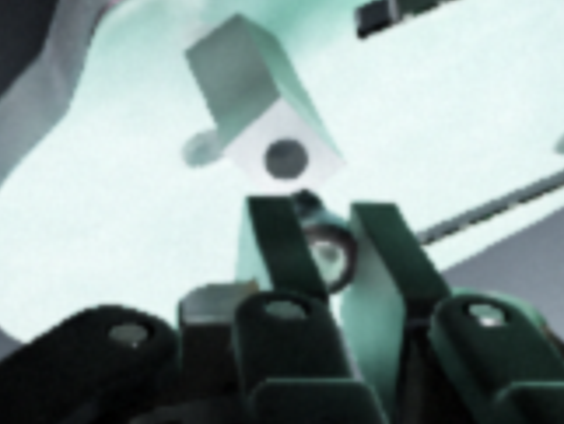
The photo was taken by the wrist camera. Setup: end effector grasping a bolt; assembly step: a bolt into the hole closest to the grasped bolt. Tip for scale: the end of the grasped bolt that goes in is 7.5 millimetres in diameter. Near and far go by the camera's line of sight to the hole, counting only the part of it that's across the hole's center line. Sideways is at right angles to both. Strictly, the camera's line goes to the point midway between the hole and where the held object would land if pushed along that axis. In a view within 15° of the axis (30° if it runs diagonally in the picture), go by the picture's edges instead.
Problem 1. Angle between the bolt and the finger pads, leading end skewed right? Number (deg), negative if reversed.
2
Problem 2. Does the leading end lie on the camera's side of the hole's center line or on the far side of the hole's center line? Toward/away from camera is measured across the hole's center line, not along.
Far side
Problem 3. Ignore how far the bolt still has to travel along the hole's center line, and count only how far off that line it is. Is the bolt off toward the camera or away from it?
away
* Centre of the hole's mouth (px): (285,159)
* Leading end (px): (303,210)
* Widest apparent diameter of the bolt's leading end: 44 px
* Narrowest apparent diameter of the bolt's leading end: 41 px
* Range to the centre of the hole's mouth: 19.8 cm
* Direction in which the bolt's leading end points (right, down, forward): [0.02, -0.25, 0.97]
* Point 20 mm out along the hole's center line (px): (300,195)
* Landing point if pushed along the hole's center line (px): (292,182)
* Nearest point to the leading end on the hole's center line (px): (296,185)
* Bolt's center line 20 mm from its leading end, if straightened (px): (320,254)
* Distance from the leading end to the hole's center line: 5 mm
